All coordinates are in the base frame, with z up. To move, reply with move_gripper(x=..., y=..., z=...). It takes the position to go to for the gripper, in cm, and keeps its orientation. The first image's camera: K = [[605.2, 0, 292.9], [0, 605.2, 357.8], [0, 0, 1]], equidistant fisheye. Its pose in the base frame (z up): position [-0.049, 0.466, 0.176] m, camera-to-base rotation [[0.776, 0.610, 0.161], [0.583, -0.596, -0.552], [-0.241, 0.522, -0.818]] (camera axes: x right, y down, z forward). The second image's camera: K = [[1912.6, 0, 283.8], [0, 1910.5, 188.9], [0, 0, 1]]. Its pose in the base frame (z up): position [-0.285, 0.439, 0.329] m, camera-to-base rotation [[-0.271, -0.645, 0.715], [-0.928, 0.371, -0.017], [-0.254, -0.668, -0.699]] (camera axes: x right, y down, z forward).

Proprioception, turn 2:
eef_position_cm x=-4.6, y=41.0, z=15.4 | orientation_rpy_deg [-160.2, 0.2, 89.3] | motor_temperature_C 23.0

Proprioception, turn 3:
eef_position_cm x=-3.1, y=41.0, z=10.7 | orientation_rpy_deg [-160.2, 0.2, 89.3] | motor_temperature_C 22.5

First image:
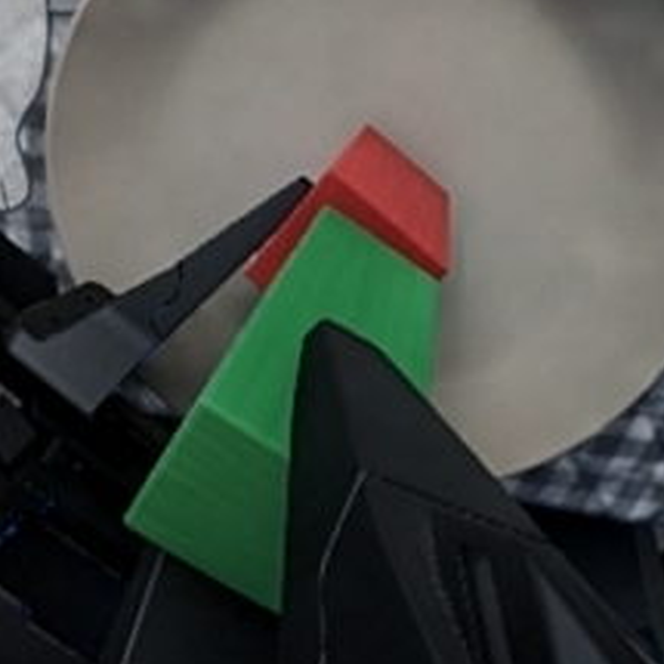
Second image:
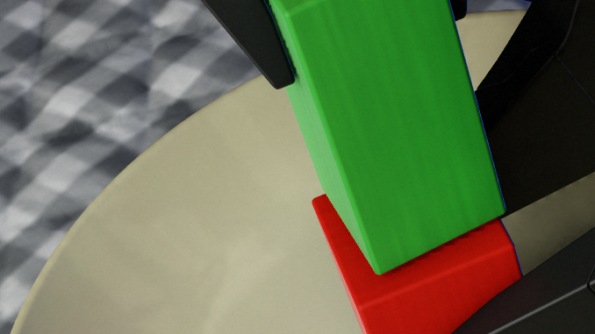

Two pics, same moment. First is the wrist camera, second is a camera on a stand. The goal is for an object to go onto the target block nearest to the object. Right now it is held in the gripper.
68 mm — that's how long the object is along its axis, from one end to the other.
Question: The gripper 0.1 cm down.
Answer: move_gripper(x=-3.1, y=41.0, z=10.6)

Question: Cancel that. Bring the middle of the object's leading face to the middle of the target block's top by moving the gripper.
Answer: move_gripper(x=-3.4, y=41.2, z=10.6)
